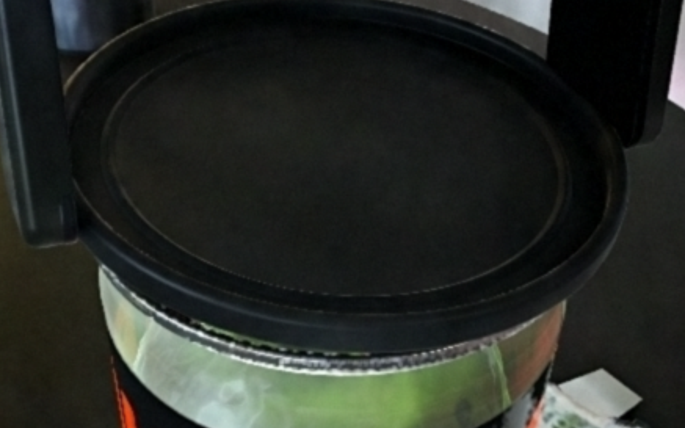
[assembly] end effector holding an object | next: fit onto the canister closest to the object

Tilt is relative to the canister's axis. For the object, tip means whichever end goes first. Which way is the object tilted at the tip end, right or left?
Left
